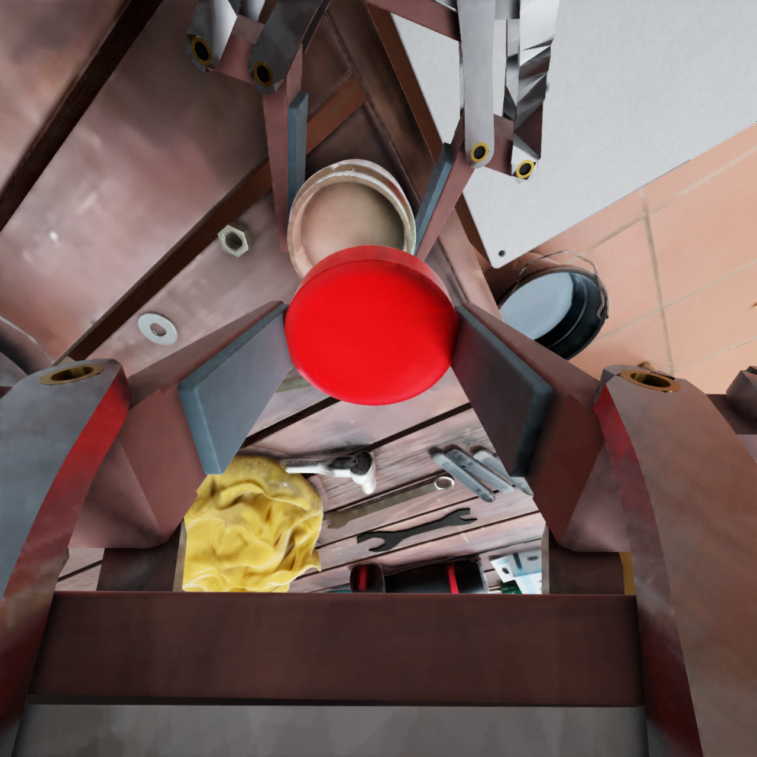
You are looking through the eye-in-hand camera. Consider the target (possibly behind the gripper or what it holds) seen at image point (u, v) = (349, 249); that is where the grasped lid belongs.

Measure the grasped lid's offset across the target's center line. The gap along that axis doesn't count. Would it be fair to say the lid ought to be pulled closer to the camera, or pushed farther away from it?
pulled

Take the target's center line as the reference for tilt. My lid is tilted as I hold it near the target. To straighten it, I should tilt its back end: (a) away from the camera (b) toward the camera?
b

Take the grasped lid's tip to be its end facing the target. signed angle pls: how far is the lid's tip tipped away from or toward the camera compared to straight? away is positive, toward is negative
-4°

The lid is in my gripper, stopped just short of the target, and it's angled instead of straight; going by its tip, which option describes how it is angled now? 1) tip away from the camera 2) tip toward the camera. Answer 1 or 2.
2

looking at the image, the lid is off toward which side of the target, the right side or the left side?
the right side

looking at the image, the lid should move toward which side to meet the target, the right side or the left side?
the left side
